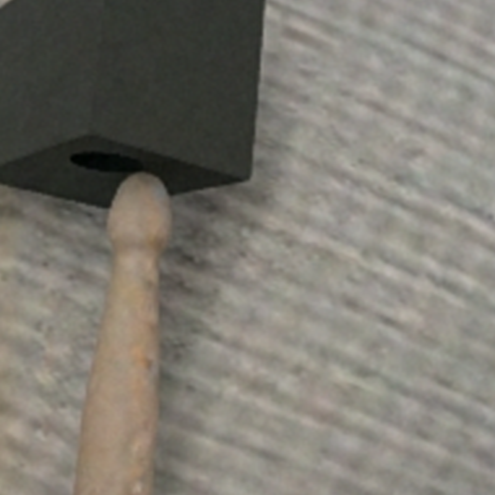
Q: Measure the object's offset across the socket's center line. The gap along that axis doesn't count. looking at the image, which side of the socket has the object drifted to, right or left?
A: right
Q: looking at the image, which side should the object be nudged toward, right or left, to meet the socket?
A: left
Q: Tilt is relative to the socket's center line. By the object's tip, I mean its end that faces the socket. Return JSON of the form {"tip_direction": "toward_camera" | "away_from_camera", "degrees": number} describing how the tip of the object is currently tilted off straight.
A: {"tip_direction": "away_from_camera", "degrees": 7}
